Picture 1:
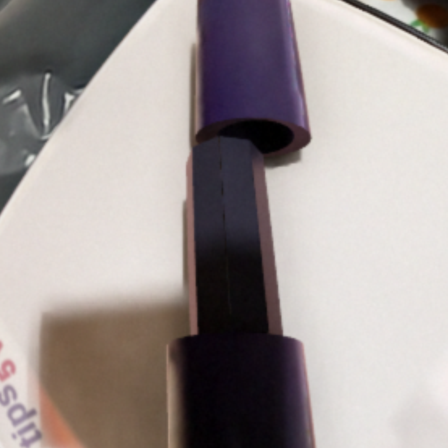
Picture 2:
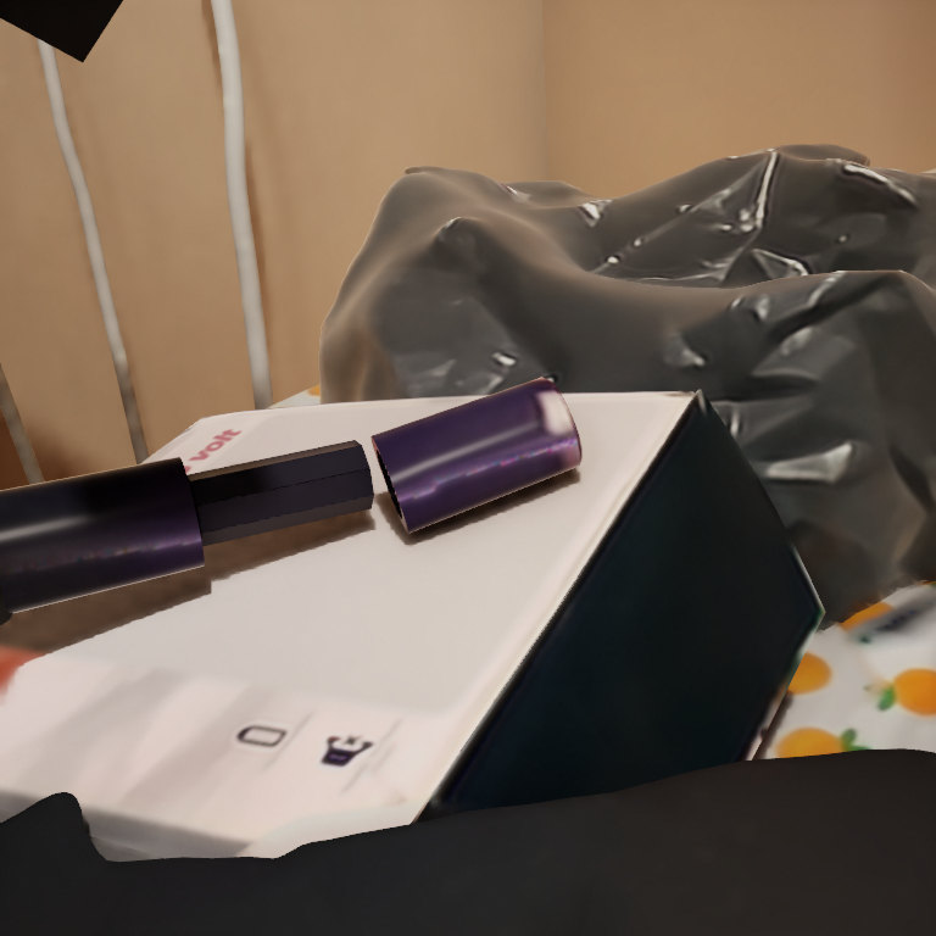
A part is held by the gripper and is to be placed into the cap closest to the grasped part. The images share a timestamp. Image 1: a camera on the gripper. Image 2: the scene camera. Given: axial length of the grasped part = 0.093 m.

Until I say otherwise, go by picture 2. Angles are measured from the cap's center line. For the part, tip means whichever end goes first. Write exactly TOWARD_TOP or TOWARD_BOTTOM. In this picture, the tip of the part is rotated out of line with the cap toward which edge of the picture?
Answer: TOWARD_BOTTOM
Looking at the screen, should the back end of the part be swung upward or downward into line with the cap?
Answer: downward
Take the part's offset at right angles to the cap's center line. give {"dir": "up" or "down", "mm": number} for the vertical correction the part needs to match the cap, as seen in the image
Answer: {"dir": "down", "mm": 3.6}
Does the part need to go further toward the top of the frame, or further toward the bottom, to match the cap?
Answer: Further toward the bottom
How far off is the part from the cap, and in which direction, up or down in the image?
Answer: 3.6 mm up
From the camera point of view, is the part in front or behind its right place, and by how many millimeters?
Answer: Behind, 4.2 mm
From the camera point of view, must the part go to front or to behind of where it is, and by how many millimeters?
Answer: To front, 4.2 mm
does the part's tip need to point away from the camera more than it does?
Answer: no
